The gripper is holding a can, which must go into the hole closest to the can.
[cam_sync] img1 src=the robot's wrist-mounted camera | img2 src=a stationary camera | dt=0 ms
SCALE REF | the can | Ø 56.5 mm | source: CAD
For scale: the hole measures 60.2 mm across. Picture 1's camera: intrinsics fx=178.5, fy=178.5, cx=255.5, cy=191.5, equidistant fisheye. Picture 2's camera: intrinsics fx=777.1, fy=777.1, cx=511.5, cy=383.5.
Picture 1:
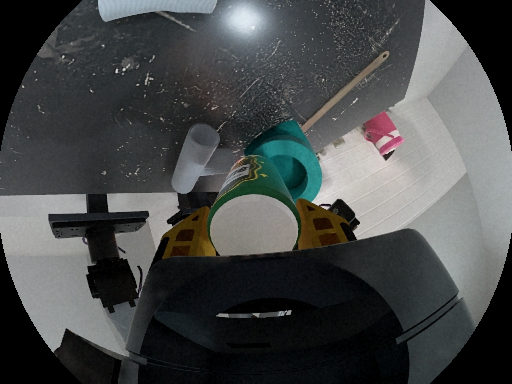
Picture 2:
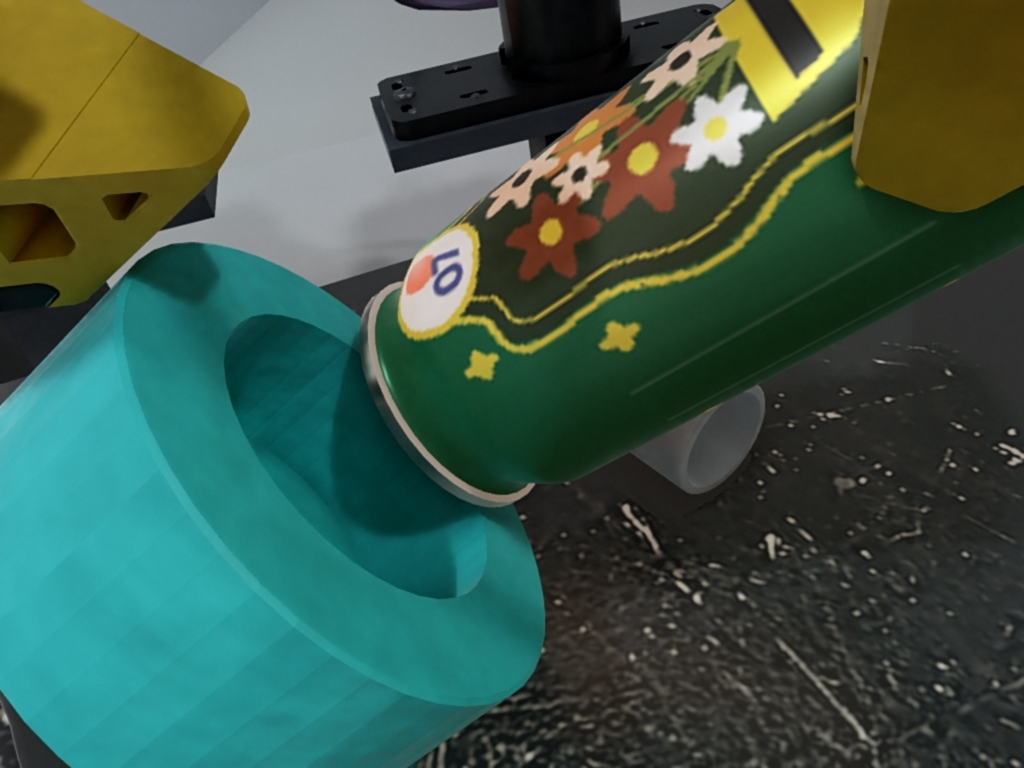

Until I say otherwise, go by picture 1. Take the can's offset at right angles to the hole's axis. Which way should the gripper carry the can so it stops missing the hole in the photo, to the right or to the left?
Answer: It should carry it to the right.

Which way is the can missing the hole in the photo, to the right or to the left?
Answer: It's missing it to the left.

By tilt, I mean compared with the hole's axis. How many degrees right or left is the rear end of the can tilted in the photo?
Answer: 10.3° right.

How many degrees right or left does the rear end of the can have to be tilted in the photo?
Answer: 10.3° left.

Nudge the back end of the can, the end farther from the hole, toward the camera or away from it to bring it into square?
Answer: Away from it

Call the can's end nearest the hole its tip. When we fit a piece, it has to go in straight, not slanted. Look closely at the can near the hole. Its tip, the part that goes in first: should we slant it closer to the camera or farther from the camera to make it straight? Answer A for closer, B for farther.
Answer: A
